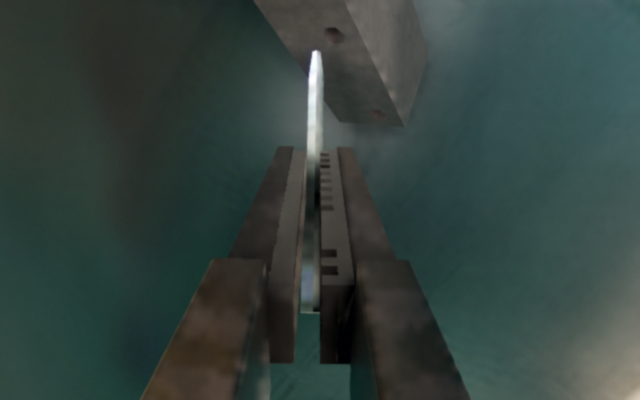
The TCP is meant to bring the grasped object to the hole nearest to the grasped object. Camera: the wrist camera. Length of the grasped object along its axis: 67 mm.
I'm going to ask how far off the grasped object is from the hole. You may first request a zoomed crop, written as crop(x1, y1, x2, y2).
crop(190, 0, 370, 180)
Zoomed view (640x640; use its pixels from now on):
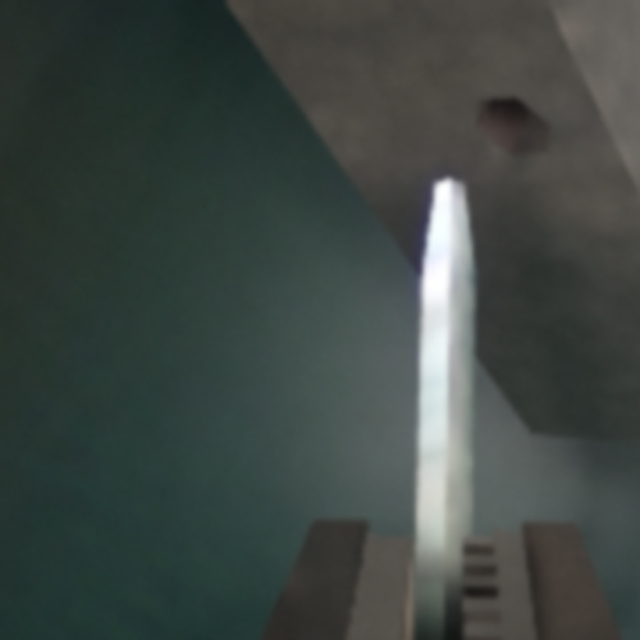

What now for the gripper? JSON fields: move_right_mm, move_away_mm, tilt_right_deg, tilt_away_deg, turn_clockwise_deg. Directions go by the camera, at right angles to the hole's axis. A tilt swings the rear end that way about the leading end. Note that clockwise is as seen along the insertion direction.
{"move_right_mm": 2.8, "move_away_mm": 9.5, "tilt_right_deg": -18, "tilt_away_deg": 6, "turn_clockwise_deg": 0}

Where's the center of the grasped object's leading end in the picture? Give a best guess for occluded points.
(449, 188)

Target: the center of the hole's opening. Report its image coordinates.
(513, 127)

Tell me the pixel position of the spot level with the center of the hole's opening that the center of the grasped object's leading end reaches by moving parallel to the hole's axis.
(510, 41)
